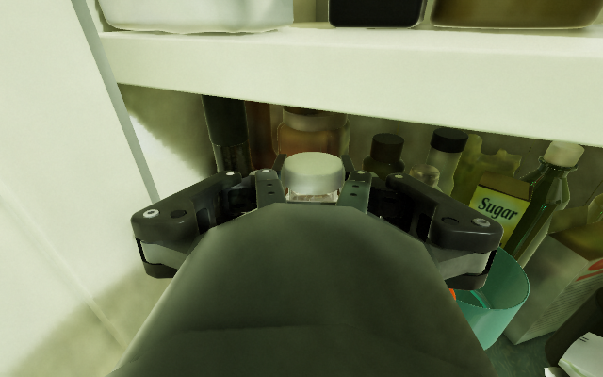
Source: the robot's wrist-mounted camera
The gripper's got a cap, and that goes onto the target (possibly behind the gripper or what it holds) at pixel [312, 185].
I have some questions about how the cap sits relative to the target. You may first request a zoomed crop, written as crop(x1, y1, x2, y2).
crop(230, 130, 340, 240)
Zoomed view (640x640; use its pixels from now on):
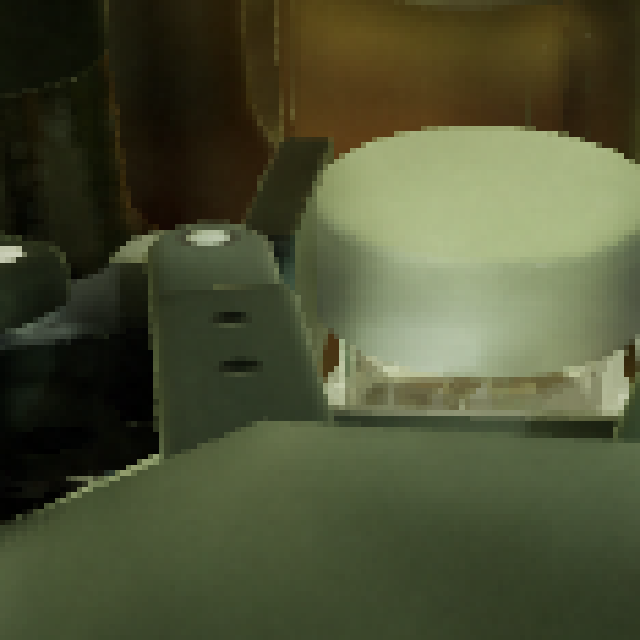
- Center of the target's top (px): (480, 321)
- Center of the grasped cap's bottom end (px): (483, 293)
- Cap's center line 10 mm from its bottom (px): (485, 216)
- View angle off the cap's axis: 63 degrees
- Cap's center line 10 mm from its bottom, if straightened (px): (484, 219)
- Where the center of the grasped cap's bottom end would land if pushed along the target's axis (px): (482, 322)

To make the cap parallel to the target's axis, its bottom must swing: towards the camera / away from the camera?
Away

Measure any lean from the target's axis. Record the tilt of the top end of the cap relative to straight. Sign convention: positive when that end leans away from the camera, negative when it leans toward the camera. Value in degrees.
5°

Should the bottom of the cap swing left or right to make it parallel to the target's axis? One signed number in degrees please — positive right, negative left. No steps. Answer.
0

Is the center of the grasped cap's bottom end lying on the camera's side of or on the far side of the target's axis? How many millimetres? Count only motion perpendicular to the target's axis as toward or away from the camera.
Camera's side, 0.2 mm
